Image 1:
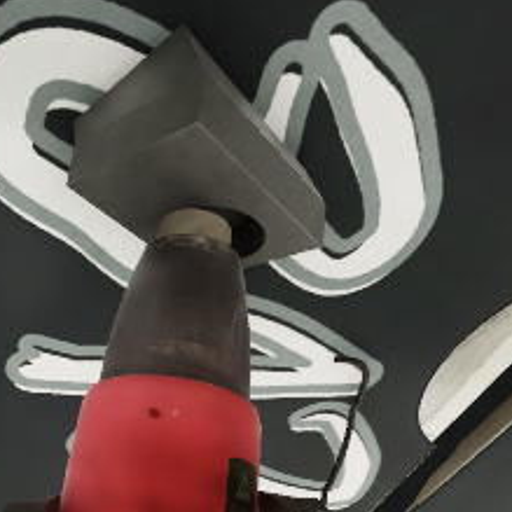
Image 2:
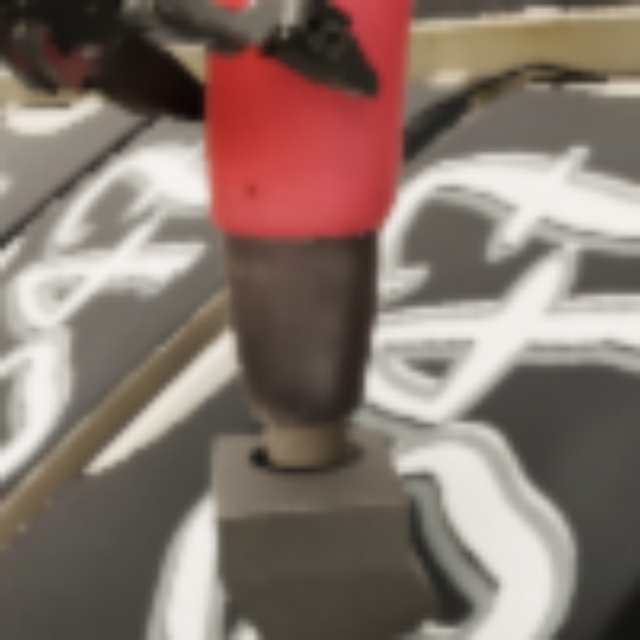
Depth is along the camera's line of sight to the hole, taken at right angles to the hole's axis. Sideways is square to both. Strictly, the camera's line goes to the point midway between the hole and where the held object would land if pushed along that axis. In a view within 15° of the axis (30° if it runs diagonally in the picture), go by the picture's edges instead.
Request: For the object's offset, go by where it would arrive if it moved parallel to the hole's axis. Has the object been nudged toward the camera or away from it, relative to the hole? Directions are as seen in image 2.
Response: Toward it
